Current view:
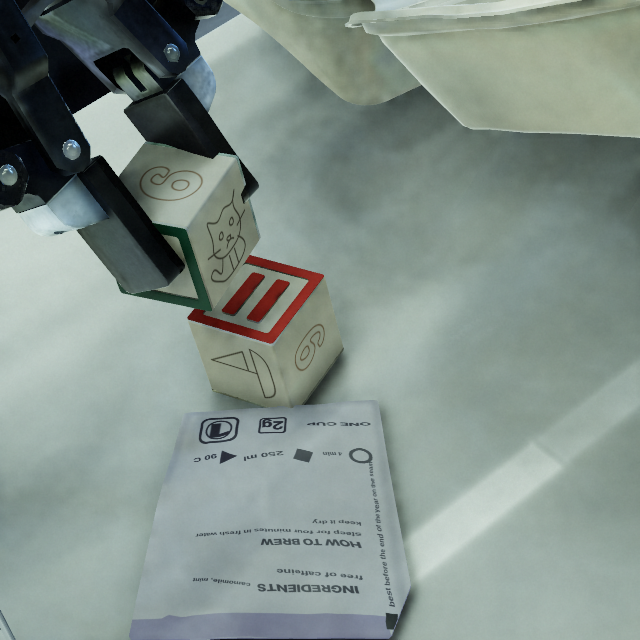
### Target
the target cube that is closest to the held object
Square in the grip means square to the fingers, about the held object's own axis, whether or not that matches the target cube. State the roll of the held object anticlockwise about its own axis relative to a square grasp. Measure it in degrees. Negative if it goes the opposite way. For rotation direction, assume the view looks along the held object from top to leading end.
+9

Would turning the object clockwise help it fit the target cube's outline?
Yes.

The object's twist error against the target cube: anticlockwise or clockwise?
The twist error is anticlockwise.

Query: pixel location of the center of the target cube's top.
(255, 295)

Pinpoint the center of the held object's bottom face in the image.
(191, 265)

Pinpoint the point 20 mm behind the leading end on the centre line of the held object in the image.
(173, 211)

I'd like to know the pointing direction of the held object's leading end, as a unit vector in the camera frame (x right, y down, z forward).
[0.18, 0.70, 0.69]

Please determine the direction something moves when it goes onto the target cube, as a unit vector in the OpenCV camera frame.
[0.20, 0.70, 0.69]
